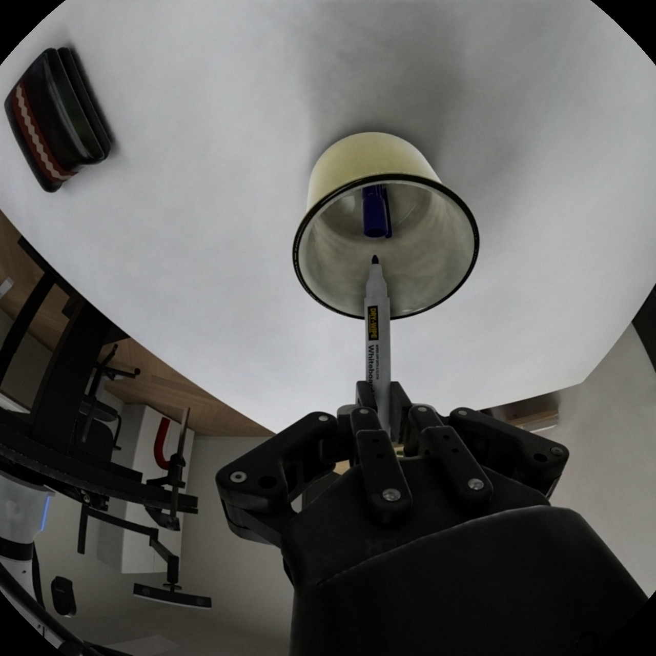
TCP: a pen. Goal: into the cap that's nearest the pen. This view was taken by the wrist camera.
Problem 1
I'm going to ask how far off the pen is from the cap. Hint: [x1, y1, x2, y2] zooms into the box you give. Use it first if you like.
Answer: [330, 200, 430, 300]
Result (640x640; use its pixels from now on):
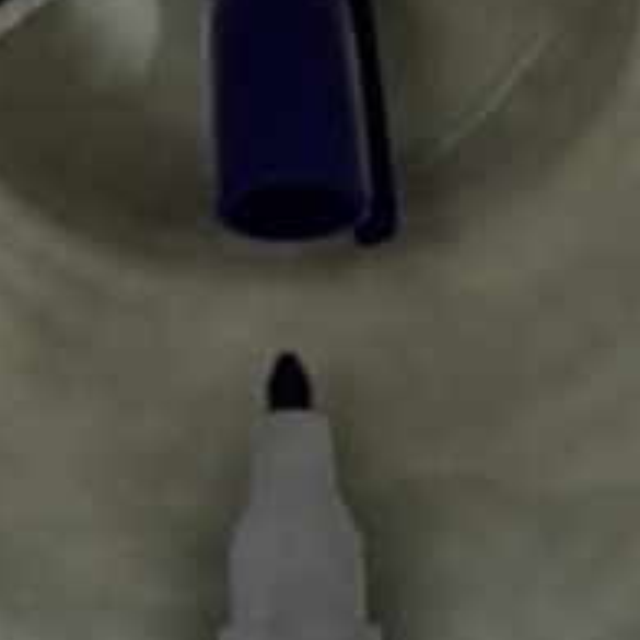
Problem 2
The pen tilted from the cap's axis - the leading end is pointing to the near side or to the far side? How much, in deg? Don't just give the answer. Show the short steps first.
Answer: If it were straight, the pen would be seen about 69° from end-on
It's seen about 68° from end-on
Its tail end leans 69 - 68 = 1° to the near side, so its leading end points to the far side
=> Far side, 1 degree
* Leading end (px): x=287, y=351
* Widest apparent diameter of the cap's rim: 133 px
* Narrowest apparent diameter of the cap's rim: 57 px
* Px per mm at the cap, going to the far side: 4.3
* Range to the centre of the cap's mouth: 18.7 cm
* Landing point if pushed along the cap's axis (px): x=278, y=222
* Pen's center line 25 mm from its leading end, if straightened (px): x=300, y=598
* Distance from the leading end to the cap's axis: 2.8 mm
